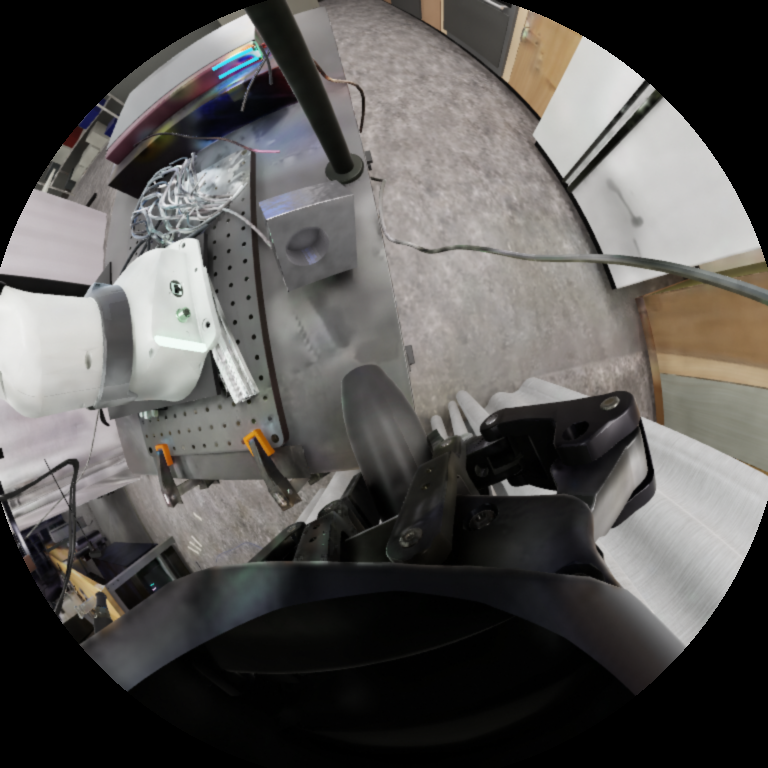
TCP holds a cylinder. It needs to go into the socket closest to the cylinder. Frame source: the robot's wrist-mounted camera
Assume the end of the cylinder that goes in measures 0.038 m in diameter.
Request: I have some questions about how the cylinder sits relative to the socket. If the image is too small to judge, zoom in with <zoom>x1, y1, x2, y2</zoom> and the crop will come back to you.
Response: <zoom>120, 150, 490, 520</zoom>
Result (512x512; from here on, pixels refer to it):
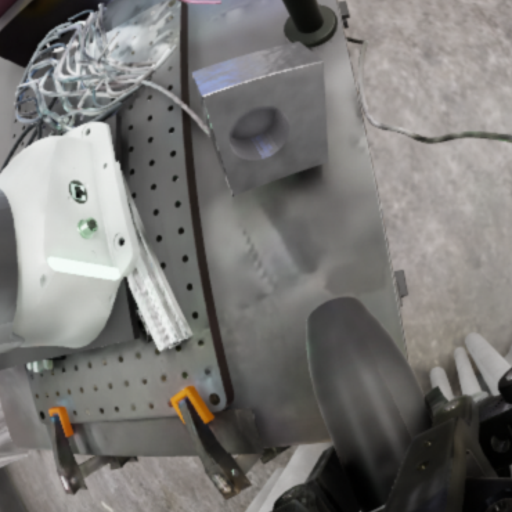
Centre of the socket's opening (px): (260, 134)
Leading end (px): (333, 312)
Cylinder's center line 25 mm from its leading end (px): (355, 364)
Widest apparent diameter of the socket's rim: 64 px
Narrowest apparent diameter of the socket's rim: 50 px
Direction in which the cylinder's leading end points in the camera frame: [-0.38, -0.83, 0.41]
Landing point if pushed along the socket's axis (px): (238, 136)

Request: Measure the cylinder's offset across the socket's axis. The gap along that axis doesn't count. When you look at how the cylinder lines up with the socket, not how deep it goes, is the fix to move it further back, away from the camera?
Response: Yes

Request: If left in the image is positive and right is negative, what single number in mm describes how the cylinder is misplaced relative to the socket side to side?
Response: +12.8 mm
